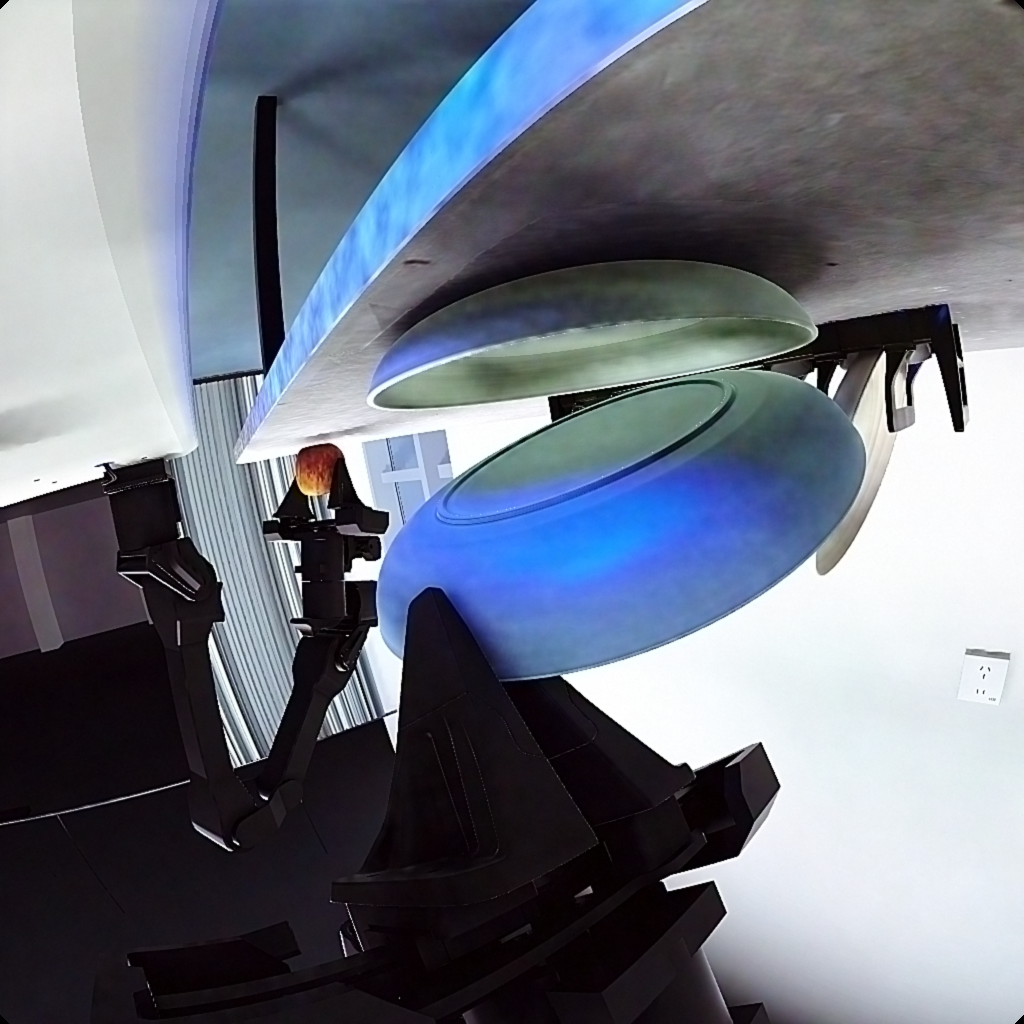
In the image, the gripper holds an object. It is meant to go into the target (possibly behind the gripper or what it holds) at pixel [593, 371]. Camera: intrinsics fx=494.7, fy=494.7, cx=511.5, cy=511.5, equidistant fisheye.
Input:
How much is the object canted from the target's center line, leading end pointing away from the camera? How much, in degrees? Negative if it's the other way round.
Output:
-12
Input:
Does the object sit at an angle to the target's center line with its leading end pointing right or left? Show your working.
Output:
Leading end at (579, 437)
20 mm back along its center line: (599, 483)
If it were straight, that would be at (587, 489)
The difference has a component of 12.5 px right
At about 2.59 px/mm, that's 12.5 / 2.59 = 4.8 mm
Its rear end leans asin(4.8 / 20) = 14° that way, so its leading end points left
Final answer: Left
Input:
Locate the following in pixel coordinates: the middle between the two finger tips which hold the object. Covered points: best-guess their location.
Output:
(443, 594)
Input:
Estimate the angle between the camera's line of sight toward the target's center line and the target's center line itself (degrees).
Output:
83
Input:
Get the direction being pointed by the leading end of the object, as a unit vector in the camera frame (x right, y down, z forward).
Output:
[-0.42, -0.86, -0.28]
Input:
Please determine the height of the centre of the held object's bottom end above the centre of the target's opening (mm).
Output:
27.6
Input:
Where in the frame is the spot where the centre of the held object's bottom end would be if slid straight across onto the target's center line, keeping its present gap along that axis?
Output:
(603, 433)
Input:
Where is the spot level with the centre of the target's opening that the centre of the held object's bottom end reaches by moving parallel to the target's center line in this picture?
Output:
(568, 365)
